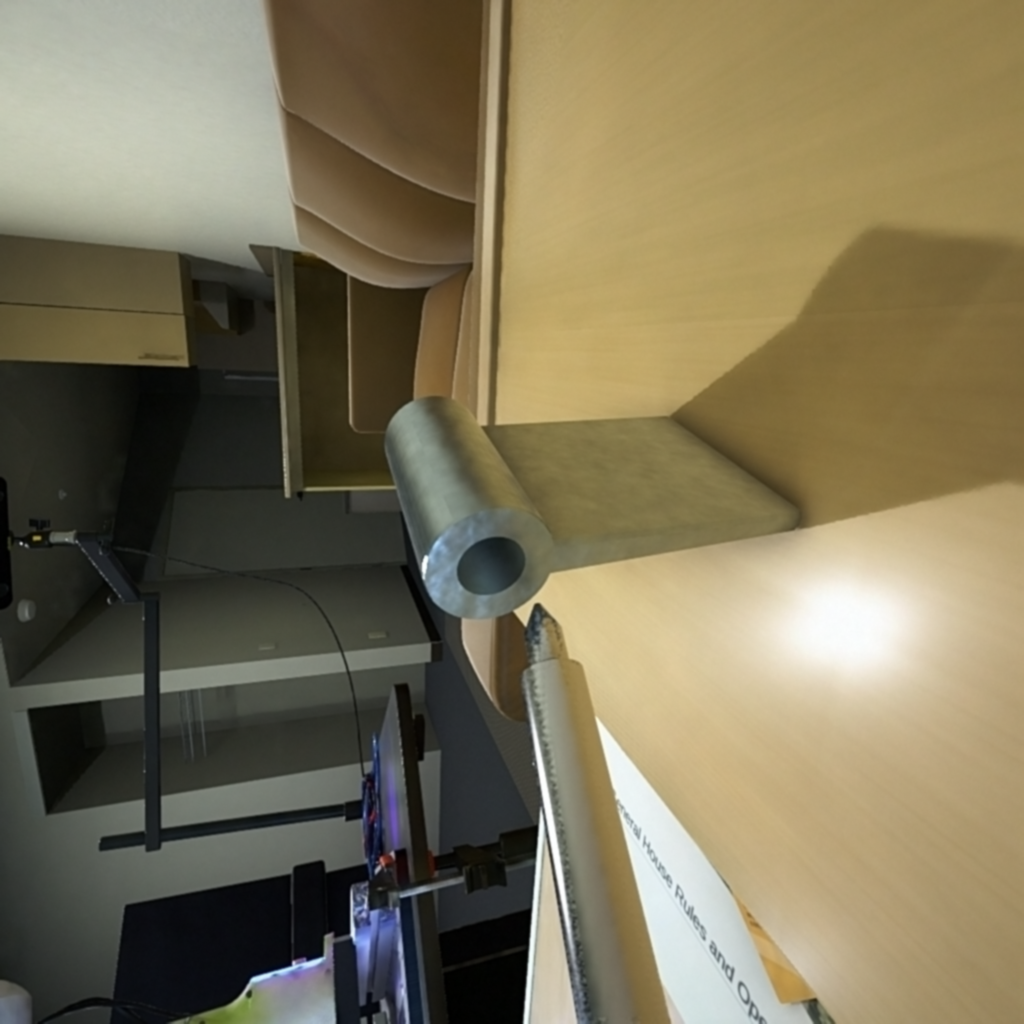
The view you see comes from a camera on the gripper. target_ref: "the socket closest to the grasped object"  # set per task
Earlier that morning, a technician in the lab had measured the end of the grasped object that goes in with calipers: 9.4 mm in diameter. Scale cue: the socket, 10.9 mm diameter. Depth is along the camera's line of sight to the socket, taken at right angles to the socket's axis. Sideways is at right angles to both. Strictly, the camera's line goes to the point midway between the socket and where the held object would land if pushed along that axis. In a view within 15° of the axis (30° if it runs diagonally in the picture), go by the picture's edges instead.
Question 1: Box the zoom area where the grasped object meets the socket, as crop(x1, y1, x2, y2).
crop(350, 440, 680, 770)
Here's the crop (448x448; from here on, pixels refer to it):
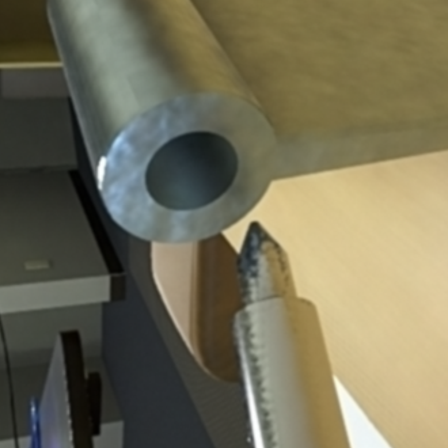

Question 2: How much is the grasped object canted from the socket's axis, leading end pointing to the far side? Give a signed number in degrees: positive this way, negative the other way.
-13

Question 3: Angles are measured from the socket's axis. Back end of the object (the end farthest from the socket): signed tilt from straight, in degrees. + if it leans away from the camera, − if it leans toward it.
13°

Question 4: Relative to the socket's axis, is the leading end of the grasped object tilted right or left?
right

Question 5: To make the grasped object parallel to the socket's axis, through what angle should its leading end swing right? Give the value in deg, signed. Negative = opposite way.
-14

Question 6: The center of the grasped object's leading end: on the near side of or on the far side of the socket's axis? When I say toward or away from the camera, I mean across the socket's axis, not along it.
far side

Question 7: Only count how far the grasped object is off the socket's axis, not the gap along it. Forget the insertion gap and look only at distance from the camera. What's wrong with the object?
Too far from the camera.

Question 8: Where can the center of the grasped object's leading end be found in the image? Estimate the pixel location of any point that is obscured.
(254, 223)

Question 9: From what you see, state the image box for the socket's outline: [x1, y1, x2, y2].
[145, 131, 237, 210]

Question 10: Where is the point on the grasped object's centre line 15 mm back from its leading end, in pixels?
(279, 344)

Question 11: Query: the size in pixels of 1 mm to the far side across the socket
6.9

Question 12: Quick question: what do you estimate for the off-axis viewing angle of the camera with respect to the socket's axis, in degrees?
39

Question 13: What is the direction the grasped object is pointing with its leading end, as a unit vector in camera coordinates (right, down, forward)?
[-0.14, -0.74, 0.66]

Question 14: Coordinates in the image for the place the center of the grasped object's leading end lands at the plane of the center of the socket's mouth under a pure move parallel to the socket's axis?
(246, 208)
